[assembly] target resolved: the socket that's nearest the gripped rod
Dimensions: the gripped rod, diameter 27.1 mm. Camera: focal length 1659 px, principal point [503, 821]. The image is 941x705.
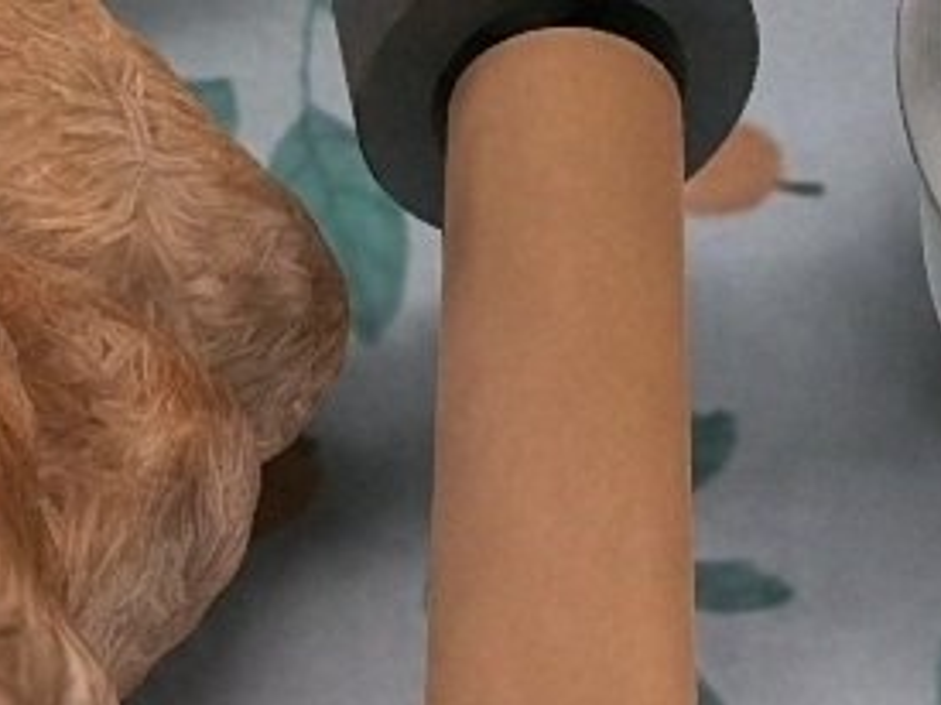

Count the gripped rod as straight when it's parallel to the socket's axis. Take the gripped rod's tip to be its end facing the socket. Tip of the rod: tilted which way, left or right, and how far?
11° to the right
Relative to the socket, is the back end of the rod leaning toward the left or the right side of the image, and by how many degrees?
Toward the left side, 11 degrees
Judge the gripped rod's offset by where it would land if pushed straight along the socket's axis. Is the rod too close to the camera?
Yes.
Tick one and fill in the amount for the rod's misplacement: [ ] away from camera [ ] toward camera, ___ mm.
Toward camera, 2.7 mm
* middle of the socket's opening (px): [559, 101]
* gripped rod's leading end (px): [564, 114]
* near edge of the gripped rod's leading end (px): [542, 22]
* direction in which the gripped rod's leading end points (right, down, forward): [0.02, -0.93, 0.36]
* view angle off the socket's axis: 46°
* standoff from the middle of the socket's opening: 4.6 mm
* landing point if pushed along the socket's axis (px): [557, 84]
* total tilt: 12°
